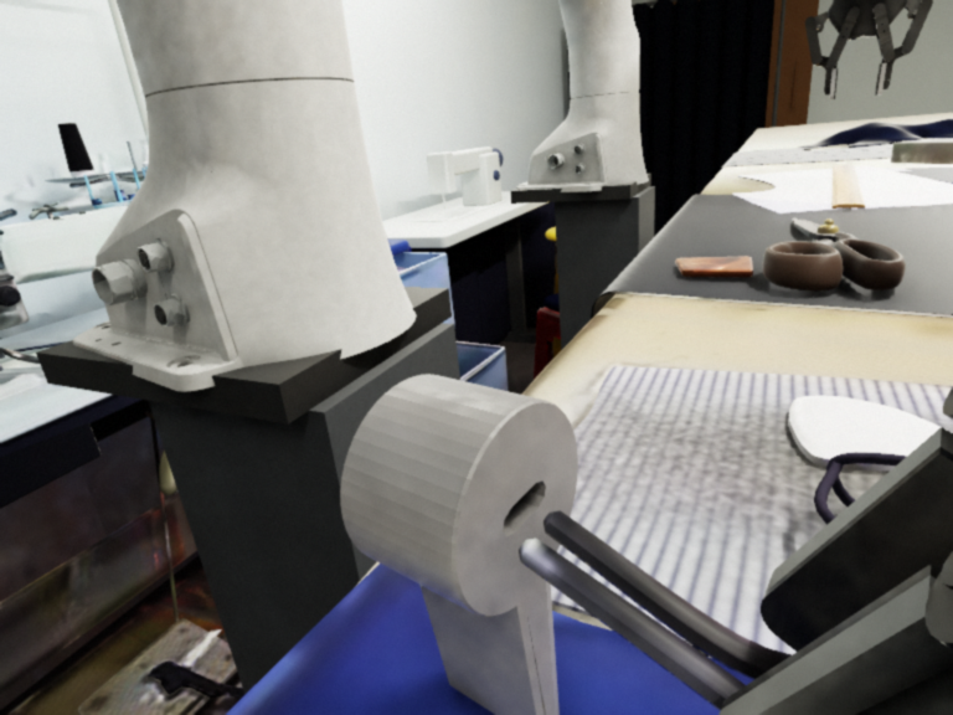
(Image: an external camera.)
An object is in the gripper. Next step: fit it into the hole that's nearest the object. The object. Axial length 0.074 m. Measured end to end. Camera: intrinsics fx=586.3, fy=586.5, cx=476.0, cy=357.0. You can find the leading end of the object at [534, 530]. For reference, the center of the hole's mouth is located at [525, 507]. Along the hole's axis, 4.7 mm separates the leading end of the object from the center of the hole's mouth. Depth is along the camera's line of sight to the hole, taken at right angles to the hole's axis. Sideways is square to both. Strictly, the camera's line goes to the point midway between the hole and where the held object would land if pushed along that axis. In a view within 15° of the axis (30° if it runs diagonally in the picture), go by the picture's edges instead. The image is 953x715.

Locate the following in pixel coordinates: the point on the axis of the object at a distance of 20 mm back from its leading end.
[645, 613]

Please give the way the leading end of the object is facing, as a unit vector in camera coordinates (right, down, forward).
[-0.76, -0.47, 0.45]

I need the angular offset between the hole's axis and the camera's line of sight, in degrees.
61.3

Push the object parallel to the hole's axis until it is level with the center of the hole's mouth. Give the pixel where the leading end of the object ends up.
[510, 521]

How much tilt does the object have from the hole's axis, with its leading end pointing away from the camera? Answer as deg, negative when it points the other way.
-13.6

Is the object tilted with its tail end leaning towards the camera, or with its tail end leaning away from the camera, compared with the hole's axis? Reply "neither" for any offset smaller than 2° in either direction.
Away

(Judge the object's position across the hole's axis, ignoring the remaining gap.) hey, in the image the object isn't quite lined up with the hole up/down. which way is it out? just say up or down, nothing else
down

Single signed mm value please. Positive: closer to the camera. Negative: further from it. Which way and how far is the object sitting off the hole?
3

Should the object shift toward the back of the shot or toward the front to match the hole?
Toward the back

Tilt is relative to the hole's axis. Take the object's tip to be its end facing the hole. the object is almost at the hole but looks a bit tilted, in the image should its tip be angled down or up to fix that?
its tip should be angled down.

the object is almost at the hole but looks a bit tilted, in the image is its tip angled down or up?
its tip is angled up.
